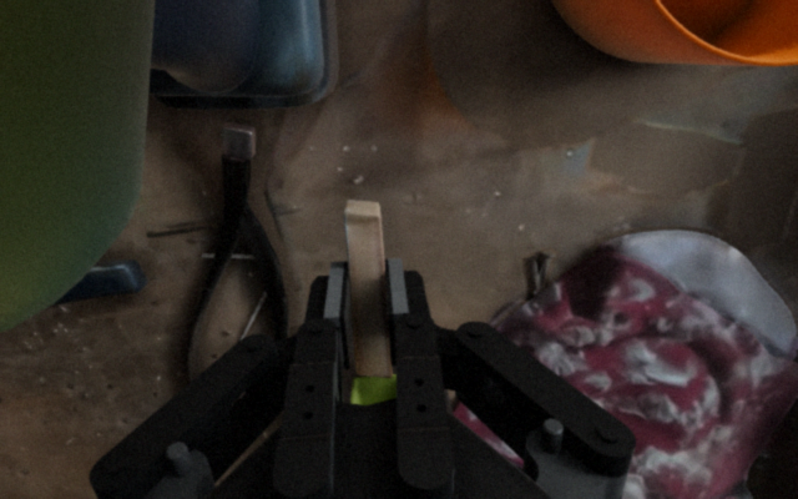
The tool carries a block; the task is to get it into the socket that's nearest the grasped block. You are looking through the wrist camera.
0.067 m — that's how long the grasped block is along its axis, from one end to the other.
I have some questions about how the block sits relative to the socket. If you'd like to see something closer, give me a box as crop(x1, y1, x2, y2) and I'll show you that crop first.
crop(220, 170, 540, 490)
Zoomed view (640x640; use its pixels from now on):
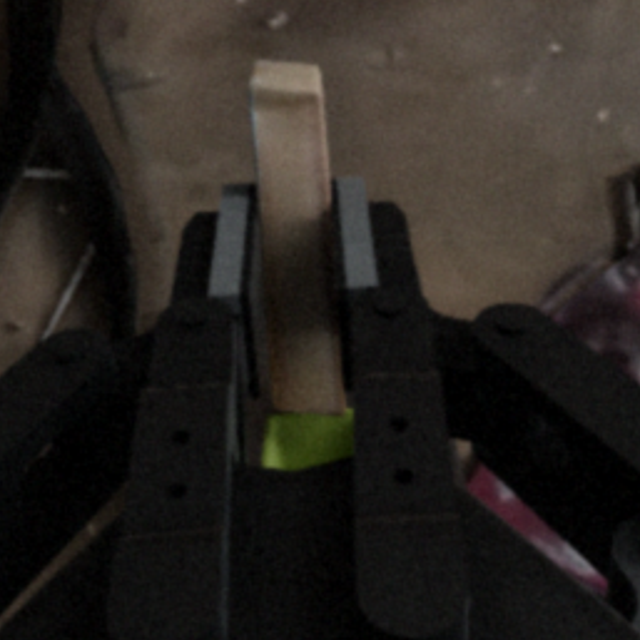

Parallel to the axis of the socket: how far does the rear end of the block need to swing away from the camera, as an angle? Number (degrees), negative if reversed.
1.1

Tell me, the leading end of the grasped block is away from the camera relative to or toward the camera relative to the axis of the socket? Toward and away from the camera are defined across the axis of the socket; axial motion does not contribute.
Away

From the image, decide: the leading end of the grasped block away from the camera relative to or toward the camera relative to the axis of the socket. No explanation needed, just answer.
Away
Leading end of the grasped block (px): [310, 394]
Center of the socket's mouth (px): [317, 446]
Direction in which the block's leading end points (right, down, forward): [0.04, 0.95, 0.32]

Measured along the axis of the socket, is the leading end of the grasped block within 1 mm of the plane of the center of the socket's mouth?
No
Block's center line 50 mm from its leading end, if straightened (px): [270, 160]
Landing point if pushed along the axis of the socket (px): [315, 417]
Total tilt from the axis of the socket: 5.9°
